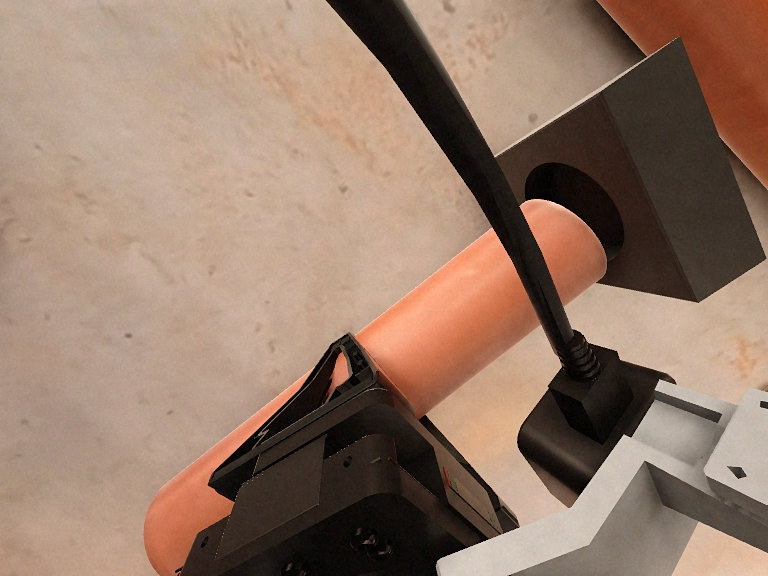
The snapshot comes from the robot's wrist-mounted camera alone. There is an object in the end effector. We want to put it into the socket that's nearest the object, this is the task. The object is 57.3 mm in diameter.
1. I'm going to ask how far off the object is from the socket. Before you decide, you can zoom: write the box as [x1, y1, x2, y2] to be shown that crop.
[270, 60, 630, 420]
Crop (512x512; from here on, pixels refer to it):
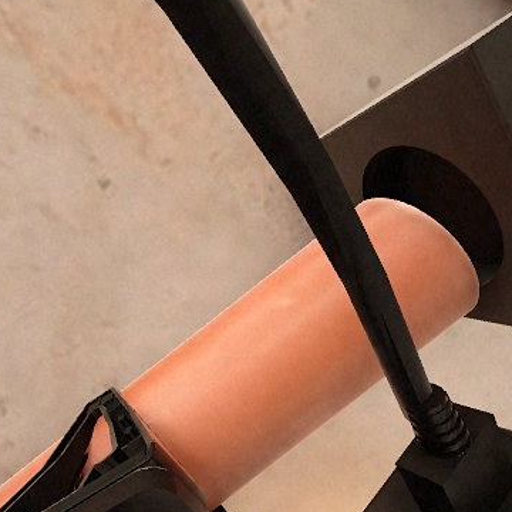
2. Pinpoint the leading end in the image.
[408, 258]
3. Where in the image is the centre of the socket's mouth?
[422, 221]
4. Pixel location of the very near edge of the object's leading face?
[451, 232]
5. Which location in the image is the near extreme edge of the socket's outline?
[473, 182]
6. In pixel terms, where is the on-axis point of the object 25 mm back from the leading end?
[358, 297]
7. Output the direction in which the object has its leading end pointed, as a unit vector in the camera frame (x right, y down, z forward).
[0.79, -0.62, -0.02]
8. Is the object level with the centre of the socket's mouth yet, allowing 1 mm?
no
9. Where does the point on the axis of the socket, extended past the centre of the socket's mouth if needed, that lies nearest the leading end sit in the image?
[405, 232]
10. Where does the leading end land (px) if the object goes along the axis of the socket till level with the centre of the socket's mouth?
[424, 247]
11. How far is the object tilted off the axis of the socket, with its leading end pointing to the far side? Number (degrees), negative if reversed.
+1
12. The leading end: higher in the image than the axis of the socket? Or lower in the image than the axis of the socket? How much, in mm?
9 mm lower
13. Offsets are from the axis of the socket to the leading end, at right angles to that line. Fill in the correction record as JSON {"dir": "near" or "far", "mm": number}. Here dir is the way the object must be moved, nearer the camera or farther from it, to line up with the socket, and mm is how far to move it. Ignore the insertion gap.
{"dir": "near", "mm": 10}
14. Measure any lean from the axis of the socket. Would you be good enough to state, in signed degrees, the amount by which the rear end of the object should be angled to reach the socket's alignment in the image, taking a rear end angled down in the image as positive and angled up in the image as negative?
-4°
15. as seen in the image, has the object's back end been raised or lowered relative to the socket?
it's been lowered.
